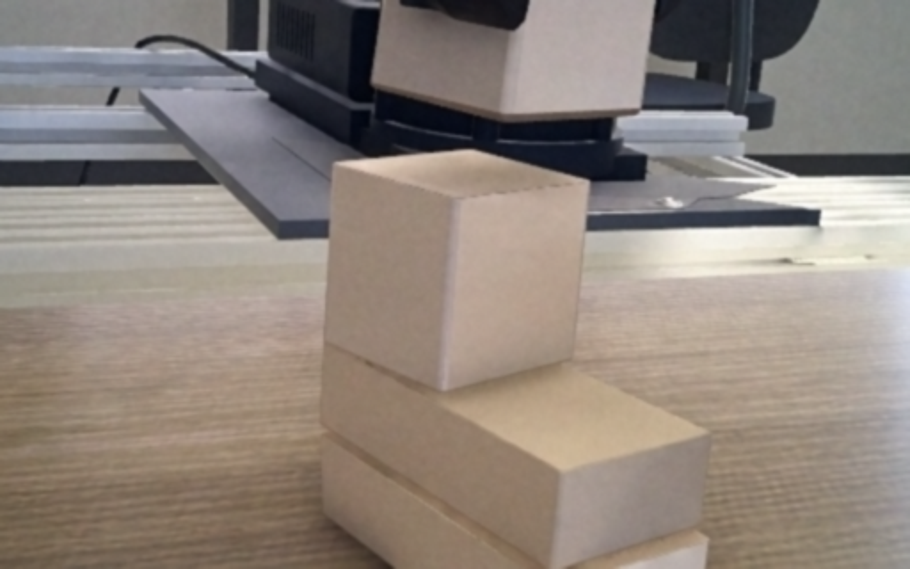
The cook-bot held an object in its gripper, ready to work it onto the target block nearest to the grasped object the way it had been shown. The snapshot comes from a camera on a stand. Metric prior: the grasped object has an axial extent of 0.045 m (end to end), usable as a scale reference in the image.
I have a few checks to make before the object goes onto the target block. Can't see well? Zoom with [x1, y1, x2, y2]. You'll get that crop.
[290, 0, 790, 500]
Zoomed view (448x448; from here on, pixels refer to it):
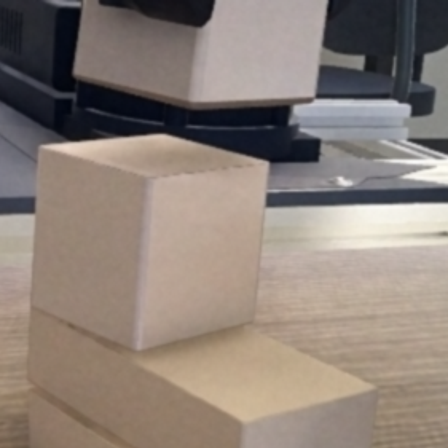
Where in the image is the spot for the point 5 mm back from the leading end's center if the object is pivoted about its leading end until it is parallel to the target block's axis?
(195, 62)
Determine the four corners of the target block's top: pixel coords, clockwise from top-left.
(36, 145), (163, 133), (275, 162), (146, 178)
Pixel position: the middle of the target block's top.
(155, 153)
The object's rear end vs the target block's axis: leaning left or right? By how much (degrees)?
Right, 1.8°
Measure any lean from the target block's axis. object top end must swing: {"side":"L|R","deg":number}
{"side":"L","deg":1.8}
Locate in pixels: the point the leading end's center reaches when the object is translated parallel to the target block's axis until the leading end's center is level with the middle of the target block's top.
(187, 157)
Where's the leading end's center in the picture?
(192, 91)
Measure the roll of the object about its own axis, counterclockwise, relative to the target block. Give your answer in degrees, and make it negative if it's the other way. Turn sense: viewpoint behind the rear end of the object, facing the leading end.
-0.6
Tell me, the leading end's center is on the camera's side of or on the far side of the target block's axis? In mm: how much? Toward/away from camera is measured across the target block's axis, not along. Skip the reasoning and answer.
Camera's side, 1.6 mm
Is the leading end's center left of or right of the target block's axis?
Right
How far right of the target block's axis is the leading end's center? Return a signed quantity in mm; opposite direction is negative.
5.6
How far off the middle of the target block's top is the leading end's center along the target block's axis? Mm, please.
11.6 mm
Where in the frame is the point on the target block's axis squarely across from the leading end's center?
(160, 88)
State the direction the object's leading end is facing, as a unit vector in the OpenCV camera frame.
[-0.10, 0.96, 0.28]
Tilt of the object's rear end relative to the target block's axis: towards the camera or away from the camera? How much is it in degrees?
Towards, 0.3°
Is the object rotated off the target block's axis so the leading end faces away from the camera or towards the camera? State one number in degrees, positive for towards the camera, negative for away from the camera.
-0.3
